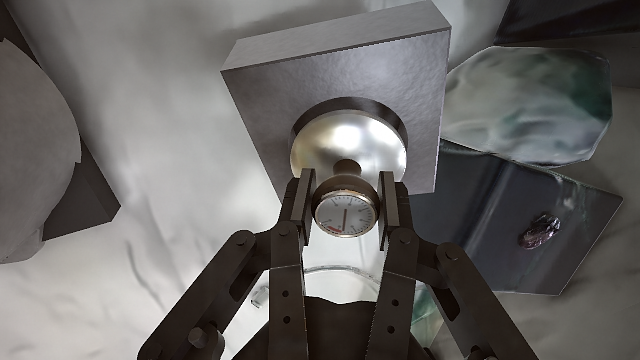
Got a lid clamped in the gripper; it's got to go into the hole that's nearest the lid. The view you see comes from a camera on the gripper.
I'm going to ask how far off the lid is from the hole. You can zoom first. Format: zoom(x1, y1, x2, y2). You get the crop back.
zoom(210, 60, 450, 300)
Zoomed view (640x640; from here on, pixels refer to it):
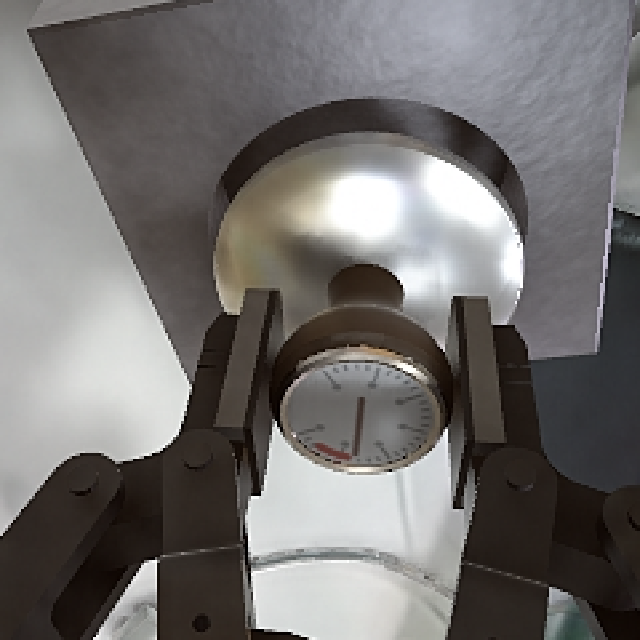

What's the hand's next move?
Tilt the lid's rear end 3° to the right and 8° away from the viewer, pivoting on its leading end. Move the lid 3.9 mm toward the viewer. Then slide it straight in.
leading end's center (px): (366, 273)
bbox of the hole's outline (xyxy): [208, 97, 528, 345]
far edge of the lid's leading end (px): (371, 385)
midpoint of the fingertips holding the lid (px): (363, 342)
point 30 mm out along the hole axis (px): (370, 329)
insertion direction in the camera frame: [0.03, -0.72, 0.70]
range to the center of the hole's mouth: 19.2 cm
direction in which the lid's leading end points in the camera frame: [0.10, -0.62, 0.78]
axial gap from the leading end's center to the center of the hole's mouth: 8.0 mm
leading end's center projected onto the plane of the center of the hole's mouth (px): (365, 251)
